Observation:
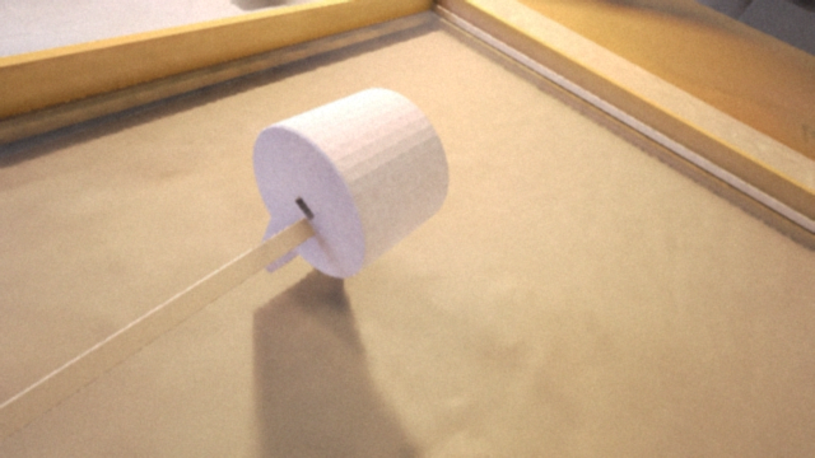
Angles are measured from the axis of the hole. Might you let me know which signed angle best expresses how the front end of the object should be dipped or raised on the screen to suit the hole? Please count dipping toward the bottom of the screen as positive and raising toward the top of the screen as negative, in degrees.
+3°

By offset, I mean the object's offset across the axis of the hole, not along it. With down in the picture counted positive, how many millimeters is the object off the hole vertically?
5 mm

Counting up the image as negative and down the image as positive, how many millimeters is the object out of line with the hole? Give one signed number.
+5 mm

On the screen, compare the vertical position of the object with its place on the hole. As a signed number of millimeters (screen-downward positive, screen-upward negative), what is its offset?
+5 mm

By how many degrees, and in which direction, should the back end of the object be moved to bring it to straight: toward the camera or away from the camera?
6°, toward the camera

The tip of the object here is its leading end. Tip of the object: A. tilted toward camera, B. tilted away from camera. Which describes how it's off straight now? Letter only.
A

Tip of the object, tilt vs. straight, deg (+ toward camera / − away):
6°

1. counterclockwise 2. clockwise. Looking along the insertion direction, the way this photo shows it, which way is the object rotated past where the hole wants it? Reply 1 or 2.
2

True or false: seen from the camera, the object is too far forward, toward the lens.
False

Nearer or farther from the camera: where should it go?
nearer

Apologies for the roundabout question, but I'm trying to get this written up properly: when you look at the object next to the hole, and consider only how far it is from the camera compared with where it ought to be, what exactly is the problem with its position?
It's too far from the camera
